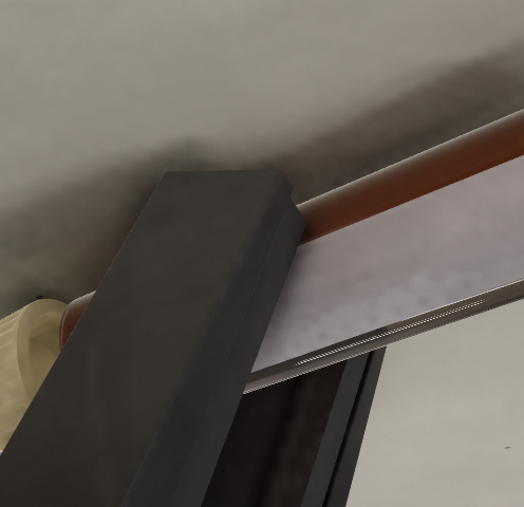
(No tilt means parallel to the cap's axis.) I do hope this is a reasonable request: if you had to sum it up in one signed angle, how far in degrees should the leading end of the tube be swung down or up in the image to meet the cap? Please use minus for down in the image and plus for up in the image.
-4°
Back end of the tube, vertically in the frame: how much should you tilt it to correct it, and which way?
4°, up
